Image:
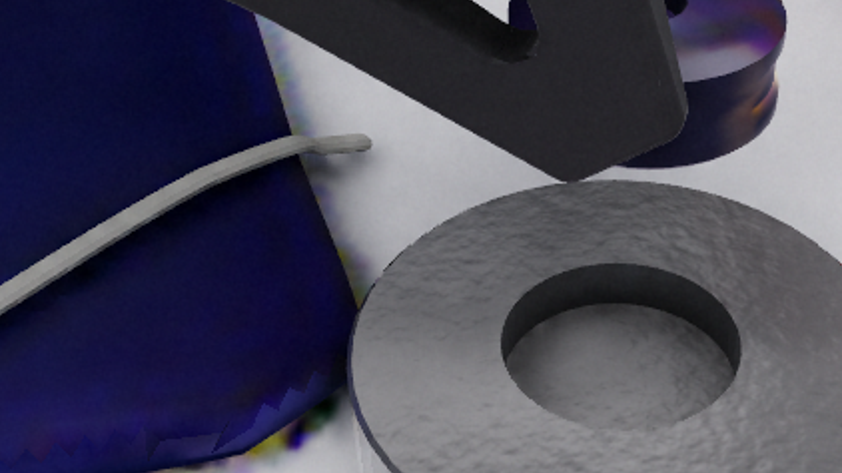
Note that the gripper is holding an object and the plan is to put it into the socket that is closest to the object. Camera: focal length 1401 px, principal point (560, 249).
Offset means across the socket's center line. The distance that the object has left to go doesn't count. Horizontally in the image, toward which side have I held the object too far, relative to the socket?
The right.
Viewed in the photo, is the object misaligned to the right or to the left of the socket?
Right
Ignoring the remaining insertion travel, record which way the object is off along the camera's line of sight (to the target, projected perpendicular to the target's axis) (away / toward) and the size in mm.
Away, 2.5 mm
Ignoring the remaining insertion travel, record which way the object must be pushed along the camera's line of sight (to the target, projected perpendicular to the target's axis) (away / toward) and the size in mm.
Toward, 2.5 mm
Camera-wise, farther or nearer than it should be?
Farther
